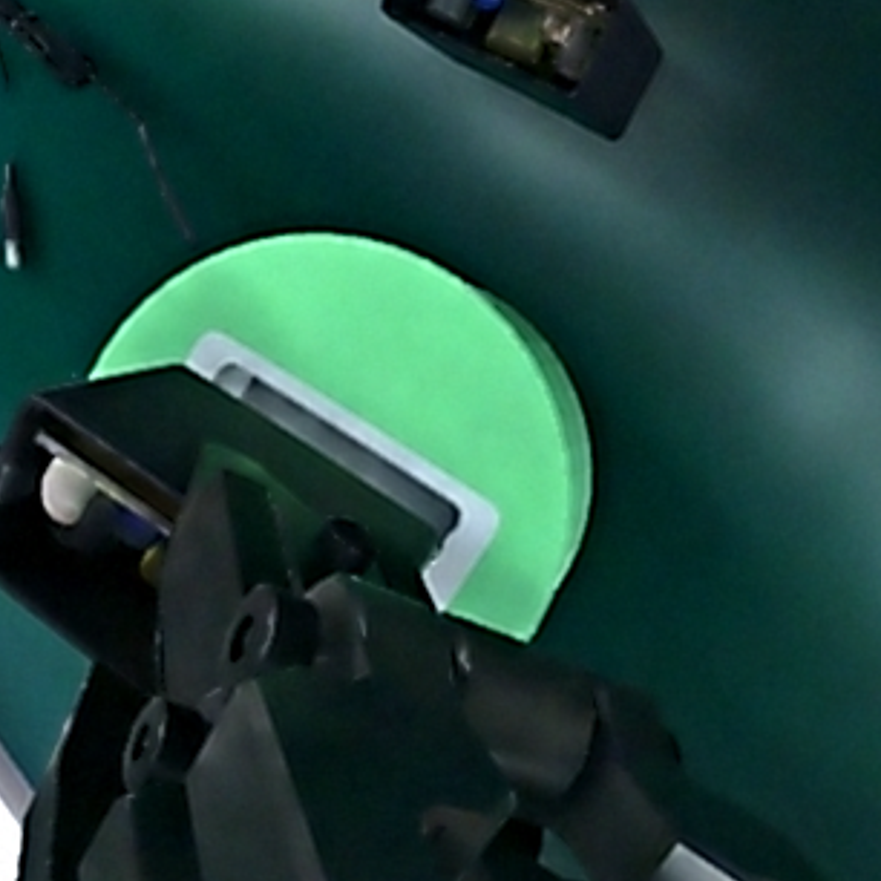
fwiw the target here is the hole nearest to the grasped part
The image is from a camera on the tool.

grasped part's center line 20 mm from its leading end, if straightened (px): (230, 525)

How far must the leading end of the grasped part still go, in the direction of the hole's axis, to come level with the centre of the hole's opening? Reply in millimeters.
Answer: Can't tell exactly when looking along the axis: probably 21 to 39 mm. A look from the side would help.
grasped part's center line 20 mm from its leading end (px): (214, 545)
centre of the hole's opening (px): (303, 498)
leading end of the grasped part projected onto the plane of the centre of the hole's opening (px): (303, 498)

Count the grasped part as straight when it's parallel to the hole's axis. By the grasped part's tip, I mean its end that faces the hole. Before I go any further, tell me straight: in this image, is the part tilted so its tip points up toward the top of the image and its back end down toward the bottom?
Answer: Yes

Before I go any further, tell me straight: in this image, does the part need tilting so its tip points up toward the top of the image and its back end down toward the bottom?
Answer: No

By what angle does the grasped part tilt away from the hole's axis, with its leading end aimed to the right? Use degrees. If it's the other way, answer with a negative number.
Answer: 7

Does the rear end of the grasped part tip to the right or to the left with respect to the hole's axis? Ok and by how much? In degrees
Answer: 7° left
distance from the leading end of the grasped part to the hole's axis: 0.1 mm
